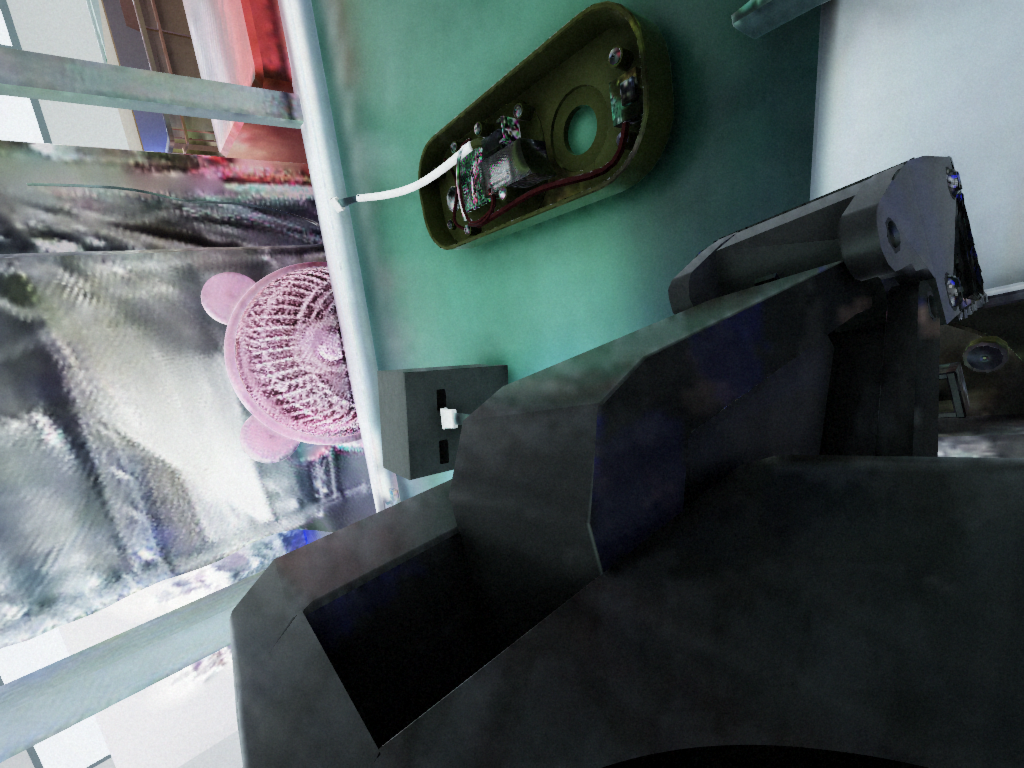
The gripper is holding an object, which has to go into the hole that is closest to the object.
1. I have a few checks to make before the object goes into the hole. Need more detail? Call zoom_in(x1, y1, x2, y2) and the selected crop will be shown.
zoom_in(410, 360, 520, 470)
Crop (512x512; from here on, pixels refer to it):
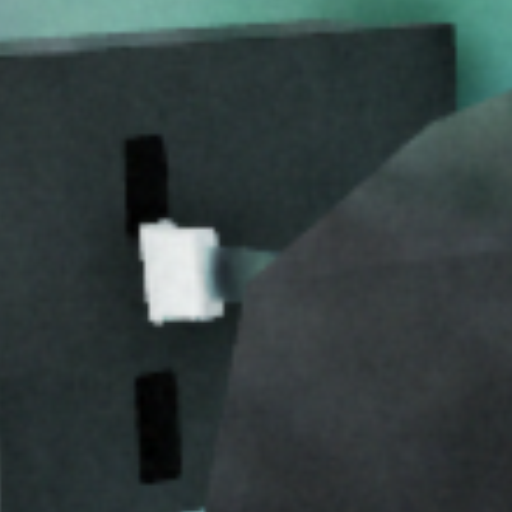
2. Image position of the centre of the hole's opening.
x=147, y=192
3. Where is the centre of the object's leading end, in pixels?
x=154, y=272
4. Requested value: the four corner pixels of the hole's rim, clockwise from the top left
x=122, y=138, x=165, y=134, x=170, y=245, x=128, y=251
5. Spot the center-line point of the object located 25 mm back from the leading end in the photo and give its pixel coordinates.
x=252, y=259
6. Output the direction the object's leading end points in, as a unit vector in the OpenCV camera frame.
[-0.62, 0.13, 0.78]
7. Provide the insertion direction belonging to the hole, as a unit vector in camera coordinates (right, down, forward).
[-0.63, -0.05, 0.77]
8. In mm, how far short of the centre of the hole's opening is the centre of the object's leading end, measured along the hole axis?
7.3 mm
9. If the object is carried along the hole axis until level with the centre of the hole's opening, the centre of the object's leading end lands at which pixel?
x=127, y=266
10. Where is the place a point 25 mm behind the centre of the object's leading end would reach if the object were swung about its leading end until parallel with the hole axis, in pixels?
x=255, y=294
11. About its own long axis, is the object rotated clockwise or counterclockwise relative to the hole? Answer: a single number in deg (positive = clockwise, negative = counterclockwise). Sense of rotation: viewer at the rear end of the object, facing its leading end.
-1
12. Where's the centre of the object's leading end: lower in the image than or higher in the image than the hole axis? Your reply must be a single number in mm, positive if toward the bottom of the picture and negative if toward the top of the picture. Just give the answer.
10.6
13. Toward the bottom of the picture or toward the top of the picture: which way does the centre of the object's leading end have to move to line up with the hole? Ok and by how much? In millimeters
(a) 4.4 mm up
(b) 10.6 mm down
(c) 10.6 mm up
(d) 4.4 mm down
c
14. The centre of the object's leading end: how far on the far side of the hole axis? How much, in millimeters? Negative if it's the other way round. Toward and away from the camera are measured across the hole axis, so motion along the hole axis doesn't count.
-0.7
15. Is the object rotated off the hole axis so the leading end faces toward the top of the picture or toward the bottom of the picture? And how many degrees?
Down, 10°
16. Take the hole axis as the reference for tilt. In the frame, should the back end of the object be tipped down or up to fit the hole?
down
